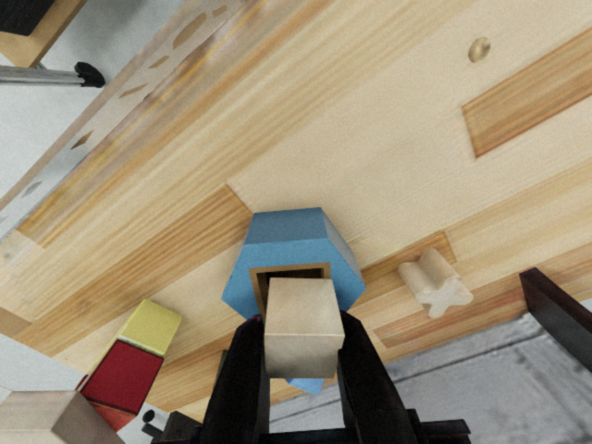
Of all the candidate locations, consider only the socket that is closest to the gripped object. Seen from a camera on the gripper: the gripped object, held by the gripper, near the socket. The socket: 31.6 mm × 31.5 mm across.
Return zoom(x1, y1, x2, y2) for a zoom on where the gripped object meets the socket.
zoom(220, 230, 380, 390)
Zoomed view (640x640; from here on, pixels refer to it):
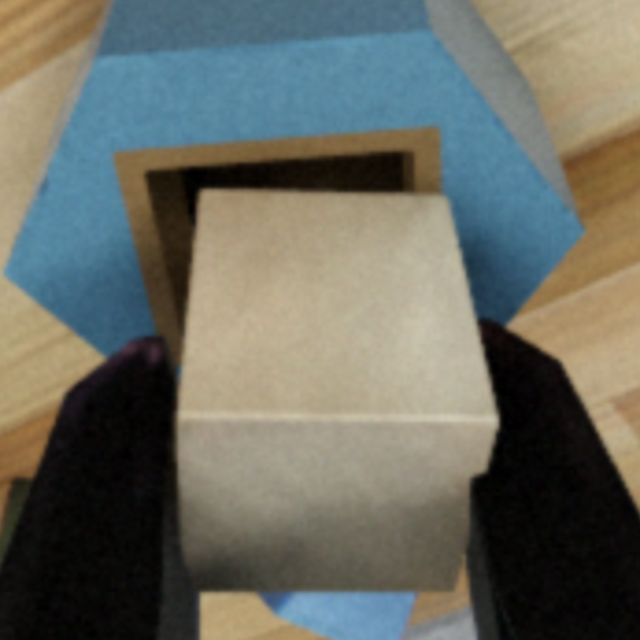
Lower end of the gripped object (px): (316, 277)
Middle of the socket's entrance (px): (290, 257)
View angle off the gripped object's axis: 48°
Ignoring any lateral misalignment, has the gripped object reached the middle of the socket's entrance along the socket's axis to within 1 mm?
Yes
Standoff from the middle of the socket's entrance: 0.5 mm
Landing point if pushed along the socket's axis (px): (316, 274)
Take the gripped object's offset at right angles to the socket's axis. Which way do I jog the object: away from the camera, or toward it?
toward
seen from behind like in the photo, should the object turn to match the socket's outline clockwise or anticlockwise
anticlockwise
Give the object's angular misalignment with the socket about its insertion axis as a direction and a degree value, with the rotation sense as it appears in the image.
clockwise 9 deg
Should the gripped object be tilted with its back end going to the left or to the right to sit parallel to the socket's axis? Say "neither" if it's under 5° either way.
neither
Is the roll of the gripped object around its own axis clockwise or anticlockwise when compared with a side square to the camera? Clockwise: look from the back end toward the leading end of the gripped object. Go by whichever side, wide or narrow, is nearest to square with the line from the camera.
Clockwise
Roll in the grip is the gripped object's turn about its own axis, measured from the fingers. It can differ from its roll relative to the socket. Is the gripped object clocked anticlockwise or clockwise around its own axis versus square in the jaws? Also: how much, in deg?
Clockwise, 8°
